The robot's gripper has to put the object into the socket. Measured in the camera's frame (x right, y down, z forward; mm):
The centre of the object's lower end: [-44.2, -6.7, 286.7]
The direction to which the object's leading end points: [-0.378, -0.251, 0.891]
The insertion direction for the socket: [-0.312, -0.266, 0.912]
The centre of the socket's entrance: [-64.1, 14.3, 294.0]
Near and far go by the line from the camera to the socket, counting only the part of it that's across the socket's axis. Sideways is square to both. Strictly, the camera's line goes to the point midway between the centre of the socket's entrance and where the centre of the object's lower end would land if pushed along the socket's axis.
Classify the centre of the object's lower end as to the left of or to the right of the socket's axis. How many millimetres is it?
Right, 25.7 mm
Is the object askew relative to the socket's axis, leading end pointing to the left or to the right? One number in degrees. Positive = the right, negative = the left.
-4
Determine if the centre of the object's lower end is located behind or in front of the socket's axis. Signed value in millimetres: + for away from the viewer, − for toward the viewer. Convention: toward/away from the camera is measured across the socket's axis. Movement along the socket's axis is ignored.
-13.4
